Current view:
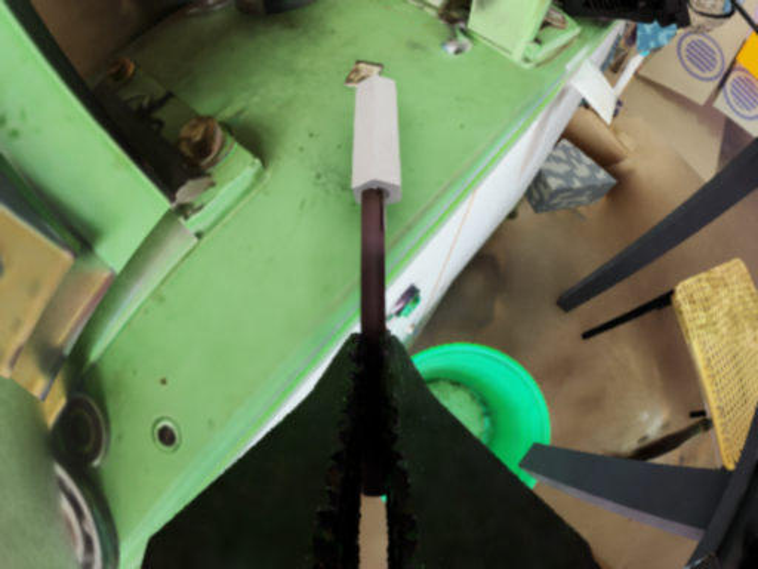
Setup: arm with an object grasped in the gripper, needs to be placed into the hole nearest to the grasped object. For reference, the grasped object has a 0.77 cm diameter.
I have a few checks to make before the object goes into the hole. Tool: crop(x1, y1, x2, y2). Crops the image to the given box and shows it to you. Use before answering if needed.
crop(320, 140, 470, 290)
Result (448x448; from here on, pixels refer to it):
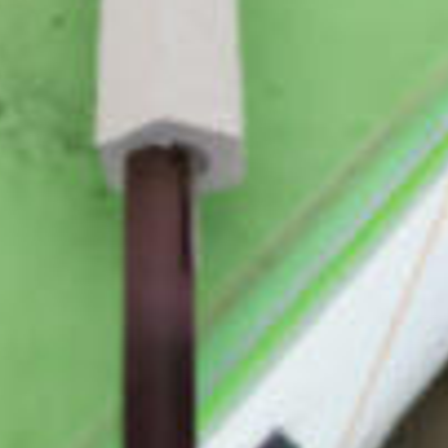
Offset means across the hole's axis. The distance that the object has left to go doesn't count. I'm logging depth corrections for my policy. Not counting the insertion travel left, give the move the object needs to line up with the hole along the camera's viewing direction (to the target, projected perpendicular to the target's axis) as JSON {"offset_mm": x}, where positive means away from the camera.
{"offset_mm": 3.8}
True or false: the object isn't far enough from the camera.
True
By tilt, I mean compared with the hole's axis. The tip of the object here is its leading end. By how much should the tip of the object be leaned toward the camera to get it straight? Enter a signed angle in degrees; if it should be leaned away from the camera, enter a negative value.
-3.5°
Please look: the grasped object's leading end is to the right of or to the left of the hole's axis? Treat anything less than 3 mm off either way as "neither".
neither
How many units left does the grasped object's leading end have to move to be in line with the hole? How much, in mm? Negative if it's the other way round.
-1.7
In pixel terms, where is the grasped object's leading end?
[158, 161]
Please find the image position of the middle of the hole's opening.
[172, 163]
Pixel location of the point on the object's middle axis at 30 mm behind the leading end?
[158, 420]
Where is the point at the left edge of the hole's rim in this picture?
[135, 163]
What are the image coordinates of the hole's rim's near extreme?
[172, 142]
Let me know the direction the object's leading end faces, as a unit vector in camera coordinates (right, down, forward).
[-0.01, -0.97, 0.26]
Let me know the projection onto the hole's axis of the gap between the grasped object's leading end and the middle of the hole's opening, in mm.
2.3 mm
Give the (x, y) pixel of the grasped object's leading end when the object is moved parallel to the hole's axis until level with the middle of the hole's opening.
[158, 145]
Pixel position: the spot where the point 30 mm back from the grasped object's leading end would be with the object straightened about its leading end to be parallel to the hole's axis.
[157, 415]
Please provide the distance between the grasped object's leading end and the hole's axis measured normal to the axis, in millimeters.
4.1 mm
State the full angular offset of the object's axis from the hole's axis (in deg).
3.6°
